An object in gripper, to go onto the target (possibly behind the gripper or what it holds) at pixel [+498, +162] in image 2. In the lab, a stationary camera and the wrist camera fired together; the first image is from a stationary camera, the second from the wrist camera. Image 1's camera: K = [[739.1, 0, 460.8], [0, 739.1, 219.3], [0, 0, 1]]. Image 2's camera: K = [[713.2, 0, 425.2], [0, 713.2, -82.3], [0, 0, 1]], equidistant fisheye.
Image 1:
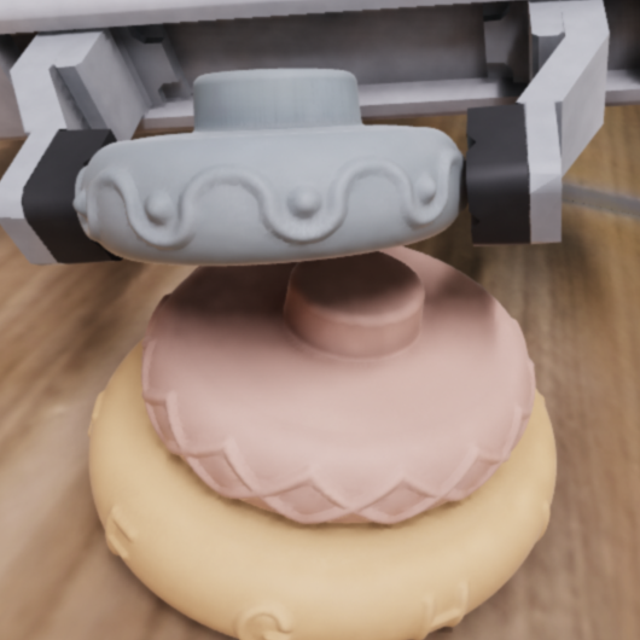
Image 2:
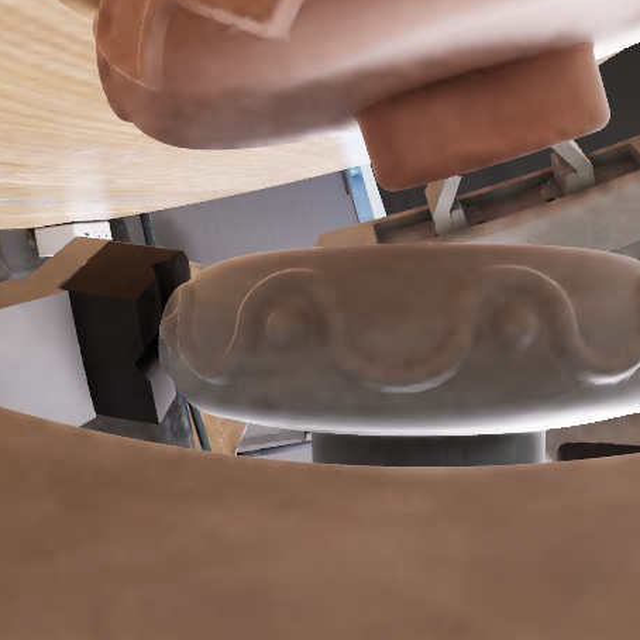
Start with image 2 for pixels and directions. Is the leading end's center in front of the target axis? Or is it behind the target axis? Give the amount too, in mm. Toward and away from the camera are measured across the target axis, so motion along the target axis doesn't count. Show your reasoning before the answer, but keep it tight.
Image 2: leading end at (426, 289), target at (498, 162)
Image 1: leading end at (288, 237), target at (359, 278)
Let g be the gap along the axis, d the offset away from image 2's camera, and s the offset to the right in image 2
s ≈ -11.9 mm
In image 2 it looks 12.9 mm out along the axis: 1.0 g - 0.01 d = 12.9
In image 1 it looks 5.1 mm out along the axis: 0.84 g - 0.54 d - 0.04 s = 5.1
Solving: g = 13.0 mm, d = 11.7 mm
=> 11.7 mm behind
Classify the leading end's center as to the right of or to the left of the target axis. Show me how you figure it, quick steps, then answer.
Leading end at (426, 289), target at (498, 162)
Gap along the axis ≈ 13.0 mm
Pushed straight on, it lands at (397, 189)
Its miss has a component of 104.1 px to the left
Scale that way ≈ 8.77 px/mm
Offset = 104.1 / 8.77 = 11.9 mm
=> Left
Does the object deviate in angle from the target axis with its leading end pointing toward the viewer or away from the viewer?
Away
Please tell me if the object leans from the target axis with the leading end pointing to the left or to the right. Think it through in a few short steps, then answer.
Leading end at (426, 289)
20 mm back along its center line: (428, 448)
If it were straight, that would be at (471, 431)
The difference has a component of 40.2 px to the left
At about 8.42 px/mm, that's 40.2 / 8.42 = 4.8 mm
Its rear end leans asin(4.8 / 20) = 14° that way, so its leading end points to the right
=> Right
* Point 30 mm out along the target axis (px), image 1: (382, 133)
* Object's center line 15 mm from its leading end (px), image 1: (281, 147)
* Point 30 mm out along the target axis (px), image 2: (574, 413)
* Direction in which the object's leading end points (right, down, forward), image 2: [-0.01, -0.77, 0.64]
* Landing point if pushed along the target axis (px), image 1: (281, 301)
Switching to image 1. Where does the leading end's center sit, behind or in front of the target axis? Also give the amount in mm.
10.1 mm in front
